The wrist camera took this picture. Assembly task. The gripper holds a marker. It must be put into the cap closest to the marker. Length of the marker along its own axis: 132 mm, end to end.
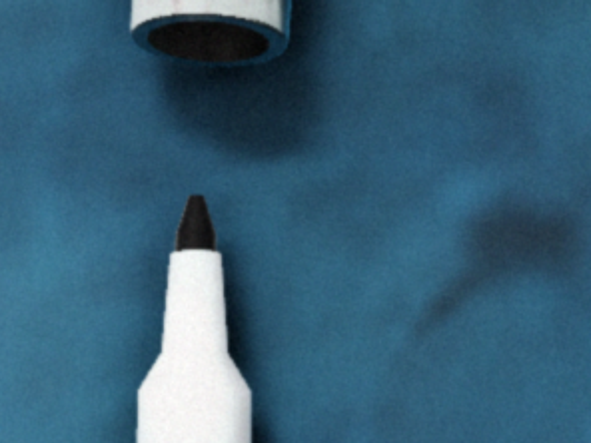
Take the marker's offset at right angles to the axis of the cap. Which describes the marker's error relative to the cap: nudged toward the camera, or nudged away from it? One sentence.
It's nudged away from the camera.
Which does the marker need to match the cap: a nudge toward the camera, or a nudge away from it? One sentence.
It needs a nudge toward the camera.
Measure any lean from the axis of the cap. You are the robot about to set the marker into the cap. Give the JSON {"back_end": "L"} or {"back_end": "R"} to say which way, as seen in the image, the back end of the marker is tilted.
{"back_end": "R"}
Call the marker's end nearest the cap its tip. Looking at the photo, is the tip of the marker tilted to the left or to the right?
To the left.
